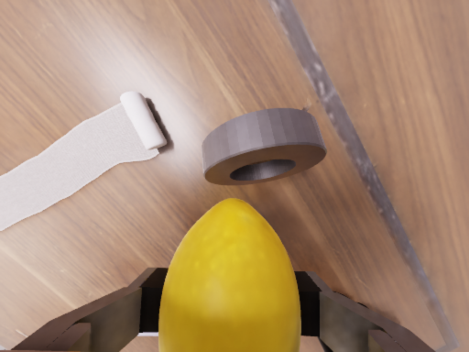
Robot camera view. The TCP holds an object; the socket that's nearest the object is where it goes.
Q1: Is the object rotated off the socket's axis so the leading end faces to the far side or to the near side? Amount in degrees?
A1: Near side, 11°

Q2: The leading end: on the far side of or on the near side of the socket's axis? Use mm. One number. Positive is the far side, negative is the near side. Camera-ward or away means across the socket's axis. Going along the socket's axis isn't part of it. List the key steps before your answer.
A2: Leading end at (233, 198), socket at (261, 172)
Gap along the axis ≈ 11.7 mm
Pushed straight in, it lands at (230, 175)
Its miss has a component of 2.3 px to the near side
Scale that way ≈ 0.51 px/mm
Offset = 2.3 / 0.51 = 4.5 mm
Final answer: -4.5

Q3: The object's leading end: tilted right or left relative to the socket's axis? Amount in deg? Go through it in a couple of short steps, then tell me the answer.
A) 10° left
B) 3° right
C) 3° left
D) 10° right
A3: Leading end at (233, 198)
50 mm back along its center line: (231, 305)
If it were straight, that would be at (250, 323)
The difference has a component of 20.5 px left
At about 2.29 px/mm, that's 20.5 / 2.29 = 9.0 mm
Its tail end leans asin(9.0 / 50) = 10° that way, so its leading end points right
Final answer: D
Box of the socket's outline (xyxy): [229, 159, 296, 180]
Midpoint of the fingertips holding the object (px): (231, 281)
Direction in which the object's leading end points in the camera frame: [0.02, -1.00, 0.05]
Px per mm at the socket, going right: 1.9
